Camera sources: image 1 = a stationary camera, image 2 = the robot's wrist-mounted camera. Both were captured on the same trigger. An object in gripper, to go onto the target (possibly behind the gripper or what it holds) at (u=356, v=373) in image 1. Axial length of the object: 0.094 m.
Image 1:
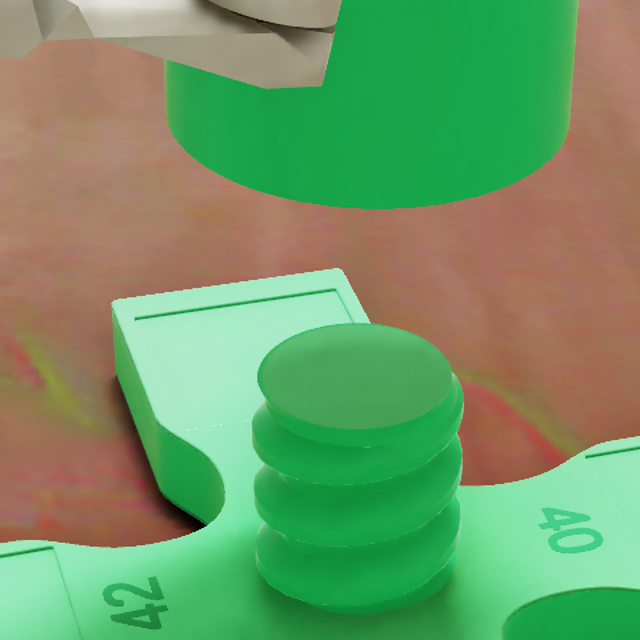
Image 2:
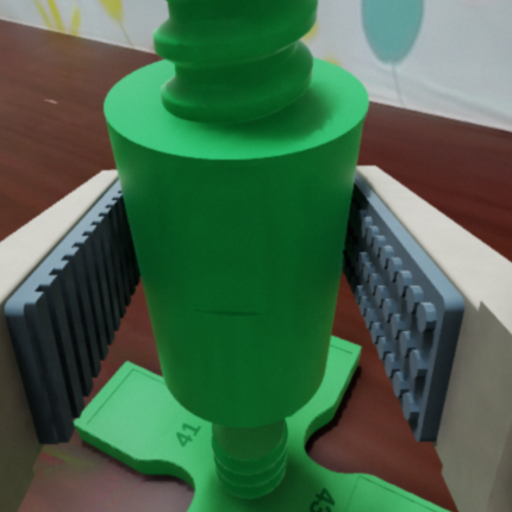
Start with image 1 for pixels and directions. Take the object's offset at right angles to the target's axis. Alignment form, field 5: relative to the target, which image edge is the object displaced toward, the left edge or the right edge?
Right edge

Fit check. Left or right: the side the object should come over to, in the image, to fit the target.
Left

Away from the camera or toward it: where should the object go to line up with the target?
Toward it

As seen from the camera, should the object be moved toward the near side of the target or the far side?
near
